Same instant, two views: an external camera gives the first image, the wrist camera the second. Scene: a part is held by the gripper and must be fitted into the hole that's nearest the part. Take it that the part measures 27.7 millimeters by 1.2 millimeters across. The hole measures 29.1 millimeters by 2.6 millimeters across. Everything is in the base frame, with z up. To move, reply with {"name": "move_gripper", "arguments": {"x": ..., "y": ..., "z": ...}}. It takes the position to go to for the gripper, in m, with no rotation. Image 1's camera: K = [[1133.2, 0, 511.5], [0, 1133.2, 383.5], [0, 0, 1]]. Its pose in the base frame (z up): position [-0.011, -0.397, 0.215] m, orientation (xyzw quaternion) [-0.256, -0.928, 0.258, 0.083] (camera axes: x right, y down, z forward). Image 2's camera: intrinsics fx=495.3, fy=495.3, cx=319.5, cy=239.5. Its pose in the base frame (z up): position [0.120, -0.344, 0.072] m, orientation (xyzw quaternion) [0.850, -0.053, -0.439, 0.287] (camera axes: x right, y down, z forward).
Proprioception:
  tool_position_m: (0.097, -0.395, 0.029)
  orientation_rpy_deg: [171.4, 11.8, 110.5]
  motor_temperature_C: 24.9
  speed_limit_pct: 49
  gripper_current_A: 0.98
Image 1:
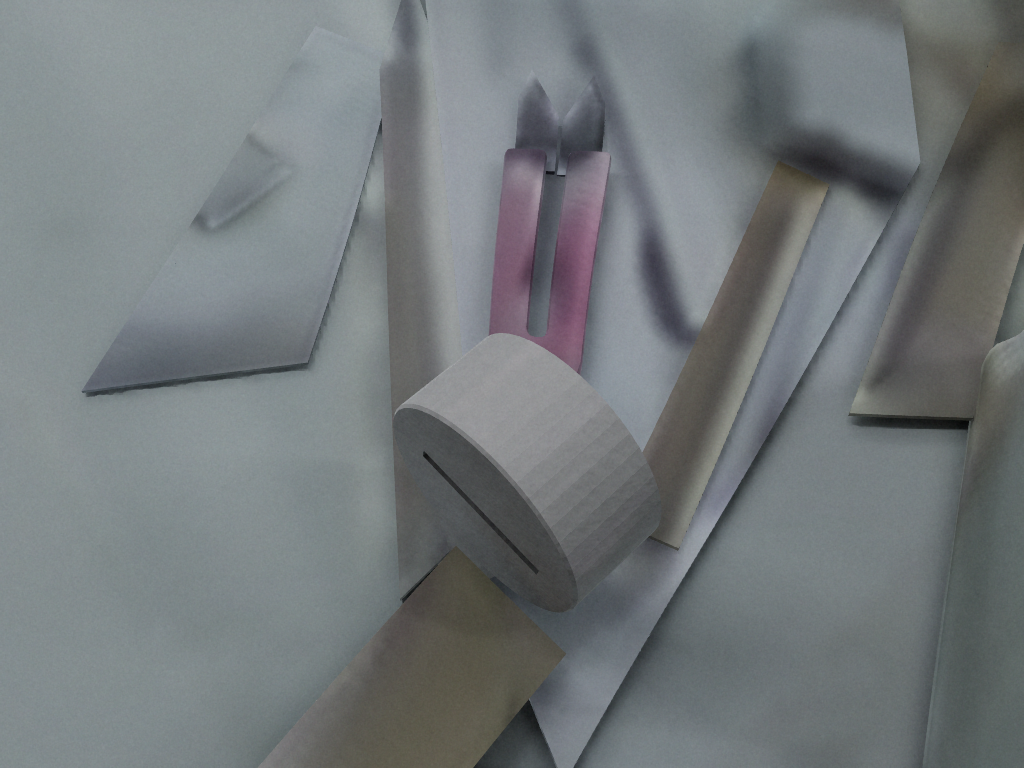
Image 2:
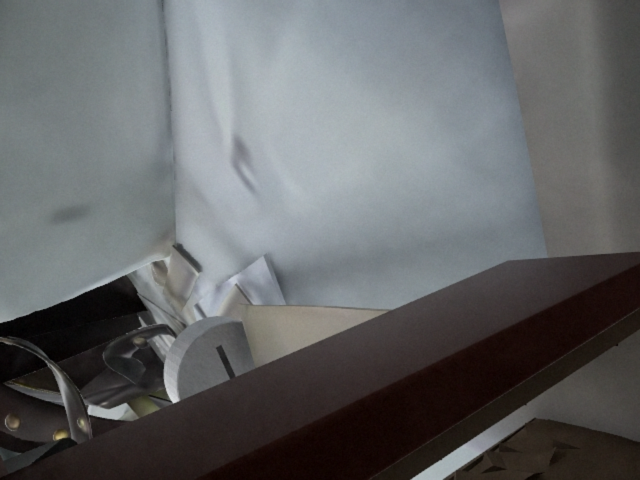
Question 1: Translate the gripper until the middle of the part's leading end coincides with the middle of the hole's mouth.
{"name": "move_gripper", "arguments": {"x": 0.097, "y": -0.407, "z": 0.043}}
